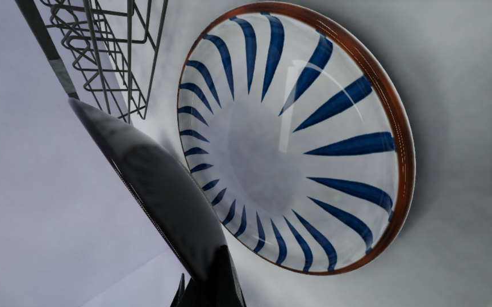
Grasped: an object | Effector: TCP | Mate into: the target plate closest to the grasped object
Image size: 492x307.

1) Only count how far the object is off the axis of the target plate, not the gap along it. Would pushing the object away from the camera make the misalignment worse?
Yes

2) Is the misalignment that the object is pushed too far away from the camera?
Yes

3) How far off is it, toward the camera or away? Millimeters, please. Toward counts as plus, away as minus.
-33.6 mm

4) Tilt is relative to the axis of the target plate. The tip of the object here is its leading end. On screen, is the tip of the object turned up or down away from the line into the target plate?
up

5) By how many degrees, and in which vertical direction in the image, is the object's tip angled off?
8° up

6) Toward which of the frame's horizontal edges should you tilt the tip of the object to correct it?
Toward the bottom edge

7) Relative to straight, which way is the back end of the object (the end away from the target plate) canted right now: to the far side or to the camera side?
Far side
